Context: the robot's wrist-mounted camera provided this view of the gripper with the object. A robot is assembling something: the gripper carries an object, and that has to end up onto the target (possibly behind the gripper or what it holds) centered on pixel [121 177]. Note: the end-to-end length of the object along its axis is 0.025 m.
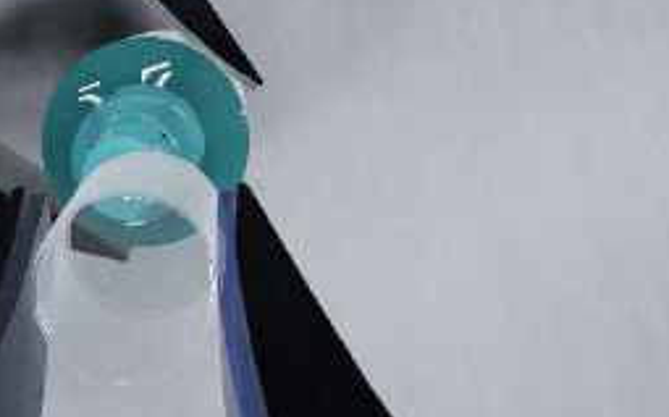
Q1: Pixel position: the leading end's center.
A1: [146, 233]
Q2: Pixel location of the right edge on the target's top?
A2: [163, 178]
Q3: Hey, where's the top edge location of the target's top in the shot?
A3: [121, 135]
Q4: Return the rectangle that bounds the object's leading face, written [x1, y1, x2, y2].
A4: [64, 151, 229, 317]
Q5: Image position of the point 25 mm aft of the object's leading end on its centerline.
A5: [125, 289]
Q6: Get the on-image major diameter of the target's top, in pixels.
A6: 84 px
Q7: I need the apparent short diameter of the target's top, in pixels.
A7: 82 px
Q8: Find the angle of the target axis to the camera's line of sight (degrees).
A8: 12°
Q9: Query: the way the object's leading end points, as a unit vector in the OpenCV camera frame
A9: [0.01, 0.05, 1.00]
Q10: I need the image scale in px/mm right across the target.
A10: 5.7
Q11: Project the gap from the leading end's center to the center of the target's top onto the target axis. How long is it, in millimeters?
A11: Unclear from nearly end-on: probably 44 to 63 mm. A side view would settle it.
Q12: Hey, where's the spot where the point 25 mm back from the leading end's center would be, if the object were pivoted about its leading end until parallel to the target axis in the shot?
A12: [123, 292]
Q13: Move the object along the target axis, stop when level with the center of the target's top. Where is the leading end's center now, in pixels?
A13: [173, 167]
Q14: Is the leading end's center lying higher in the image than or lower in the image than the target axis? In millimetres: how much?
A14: Higher, 2 mm
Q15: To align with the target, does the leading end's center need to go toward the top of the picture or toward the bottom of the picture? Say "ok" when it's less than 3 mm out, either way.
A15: ok
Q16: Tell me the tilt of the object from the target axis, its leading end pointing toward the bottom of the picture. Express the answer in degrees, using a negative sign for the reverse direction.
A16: 1
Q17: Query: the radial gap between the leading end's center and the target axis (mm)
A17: 9 mm
